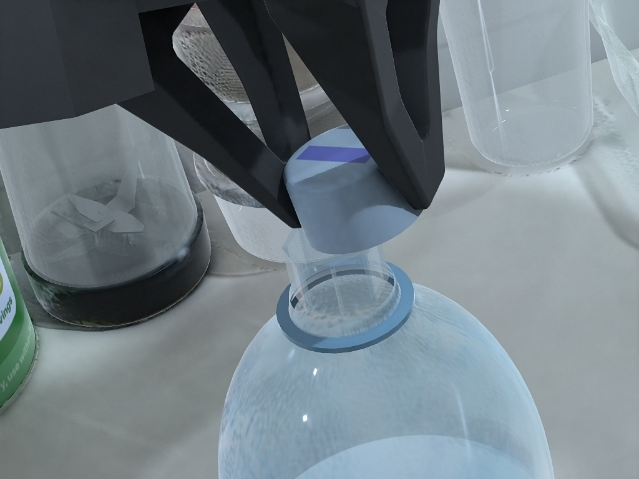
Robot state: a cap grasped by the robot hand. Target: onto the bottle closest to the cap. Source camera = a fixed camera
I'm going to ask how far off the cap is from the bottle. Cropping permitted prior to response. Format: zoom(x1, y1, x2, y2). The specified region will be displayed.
zoom(220, 50, 490, 320)
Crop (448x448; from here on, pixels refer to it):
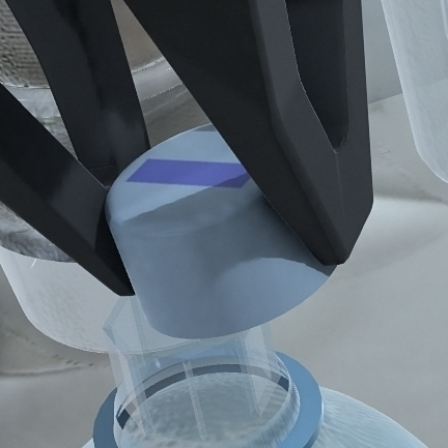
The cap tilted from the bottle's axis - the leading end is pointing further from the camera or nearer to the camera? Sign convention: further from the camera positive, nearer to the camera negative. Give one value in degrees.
-8
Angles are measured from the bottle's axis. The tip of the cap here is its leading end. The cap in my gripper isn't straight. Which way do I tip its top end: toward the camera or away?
Toward the camera.
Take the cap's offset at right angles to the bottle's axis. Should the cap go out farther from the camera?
Yes
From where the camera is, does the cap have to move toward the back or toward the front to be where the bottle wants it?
back
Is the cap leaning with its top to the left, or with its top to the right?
Top to the left
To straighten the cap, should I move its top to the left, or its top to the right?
Top to the right
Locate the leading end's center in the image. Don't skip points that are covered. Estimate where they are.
(241, 276)
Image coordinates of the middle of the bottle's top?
(183, 314)
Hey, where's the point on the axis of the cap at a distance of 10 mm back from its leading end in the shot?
(217, 216)
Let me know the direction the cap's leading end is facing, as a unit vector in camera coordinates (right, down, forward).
[0.34, 0.81, 0.48]
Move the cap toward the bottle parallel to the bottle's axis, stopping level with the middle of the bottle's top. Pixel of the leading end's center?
(250, 316)
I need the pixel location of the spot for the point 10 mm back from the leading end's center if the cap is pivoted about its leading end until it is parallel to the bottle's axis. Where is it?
(229, 218)
